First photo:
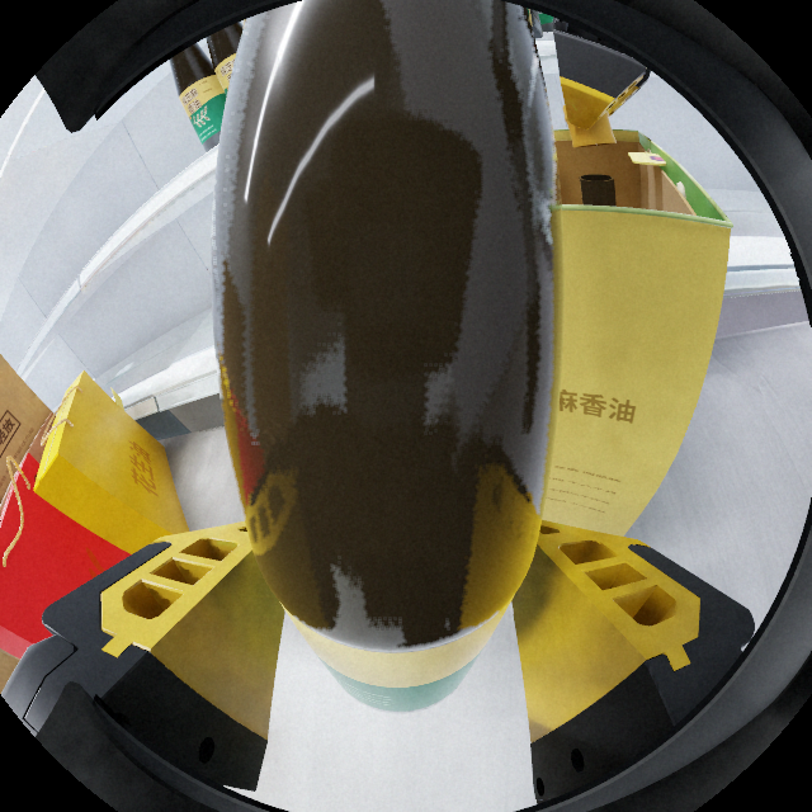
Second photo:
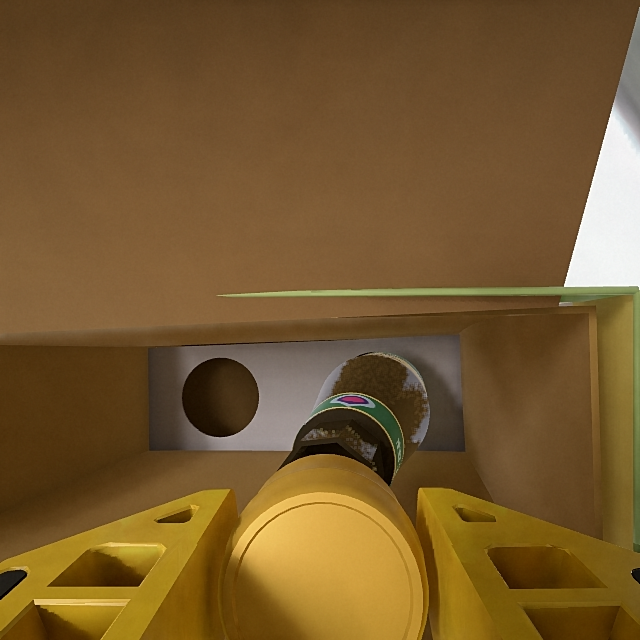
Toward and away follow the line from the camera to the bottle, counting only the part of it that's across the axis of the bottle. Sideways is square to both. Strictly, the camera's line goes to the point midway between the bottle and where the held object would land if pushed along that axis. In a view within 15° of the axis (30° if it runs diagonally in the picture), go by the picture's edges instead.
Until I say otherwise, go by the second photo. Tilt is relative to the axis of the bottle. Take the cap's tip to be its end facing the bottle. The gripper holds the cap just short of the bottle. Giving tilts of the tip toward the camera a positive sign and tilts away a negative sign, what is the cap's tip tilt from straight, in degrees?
-10°

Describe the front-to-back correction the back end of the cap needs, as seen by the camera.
Leaning away from the camera

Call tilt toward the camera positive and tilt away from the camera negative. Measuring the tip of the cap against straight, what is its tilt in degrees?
-10°

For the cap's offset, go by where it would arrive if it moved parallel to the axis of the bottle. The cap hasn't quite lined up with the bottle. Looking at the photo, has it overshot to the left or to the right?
It has overshot to the right.

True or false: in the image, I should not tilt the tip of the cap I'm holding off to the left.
True

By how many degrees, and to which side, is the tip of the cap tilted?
5° to the left
